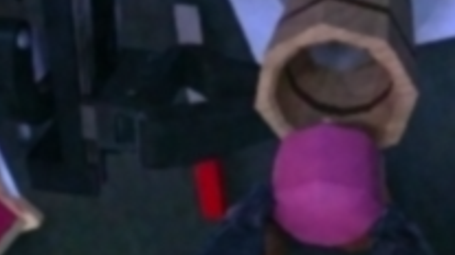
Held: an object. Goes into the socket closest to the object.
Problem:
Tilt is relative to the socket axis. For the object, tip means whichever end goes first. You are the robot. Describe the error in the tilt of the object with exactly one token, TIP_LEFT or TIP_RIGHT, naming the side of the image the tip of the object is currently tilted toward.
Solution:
TIP_LEFT

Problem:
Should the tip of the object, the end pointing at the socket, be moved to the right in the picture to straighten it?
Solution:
Yes

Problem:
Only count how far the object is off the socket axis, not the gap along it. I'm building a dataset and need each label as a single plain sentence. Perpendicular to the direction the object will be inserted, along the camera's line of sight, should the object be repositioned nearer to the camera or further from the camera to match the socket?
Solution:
It should be repositioned nearer to the camera.

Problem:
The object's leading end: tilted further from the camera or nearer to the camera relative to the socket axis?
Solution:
Nearer

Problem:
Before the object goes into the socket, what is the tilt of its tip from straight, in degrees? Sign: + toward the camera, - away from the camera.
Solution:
+15°

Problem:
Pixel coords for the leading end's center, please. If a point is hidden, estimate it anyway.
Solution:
(330, 144)

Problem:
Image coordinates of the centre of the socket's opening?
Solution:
(335, 99)

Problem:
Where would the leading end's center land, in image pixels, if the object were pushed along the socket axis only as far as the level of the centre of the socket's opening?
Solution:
(333, 128)

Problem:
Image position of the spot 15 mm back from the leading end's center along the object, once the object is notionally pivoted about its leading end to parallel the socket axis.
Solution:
(323, 181)
